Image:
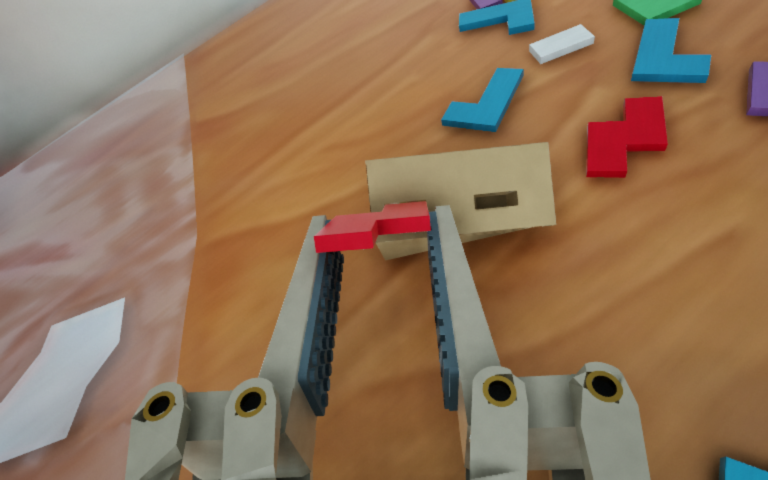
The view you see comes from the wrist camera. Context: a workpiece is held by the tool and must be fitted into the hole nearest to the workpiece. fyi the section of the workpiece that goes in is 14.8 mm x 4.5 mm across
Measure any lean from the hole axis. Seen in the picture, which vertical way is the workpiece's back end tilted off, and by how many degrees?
Down, 13°
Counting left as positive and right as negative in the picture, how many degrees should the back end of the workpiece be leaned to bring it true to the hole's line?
-4°
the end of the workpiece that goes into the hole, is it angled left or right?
right
